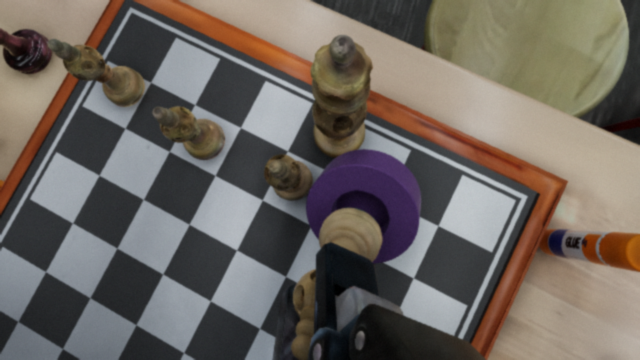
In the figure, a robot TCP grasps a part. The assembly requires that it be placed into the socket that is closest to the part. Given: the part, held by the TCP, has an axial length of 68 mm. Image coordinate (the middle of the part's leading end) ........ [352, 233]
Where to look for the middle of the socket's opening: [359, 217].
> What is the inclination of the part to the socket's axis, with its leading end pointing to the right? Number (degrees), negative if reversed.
1
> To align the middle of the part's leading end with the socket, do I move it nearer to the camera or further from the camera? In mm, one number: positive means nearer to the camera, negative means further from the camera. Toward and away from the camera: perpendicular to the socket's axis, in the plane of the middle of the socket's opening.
-3.2
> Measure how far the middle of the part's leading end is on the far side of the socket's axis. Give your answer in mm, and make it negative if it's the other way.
-3.2
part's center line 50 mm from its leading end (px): [318, 312]
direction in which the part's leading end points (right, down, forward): [0.31, -0.42, 0.85]
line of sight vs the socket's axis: 33°
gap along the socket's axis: 19.8 mm
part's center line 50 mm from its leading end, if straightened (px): [320, 312]
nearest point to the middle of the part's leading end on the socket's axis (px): [351, 239]
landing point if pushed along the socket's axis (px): [360, 212]
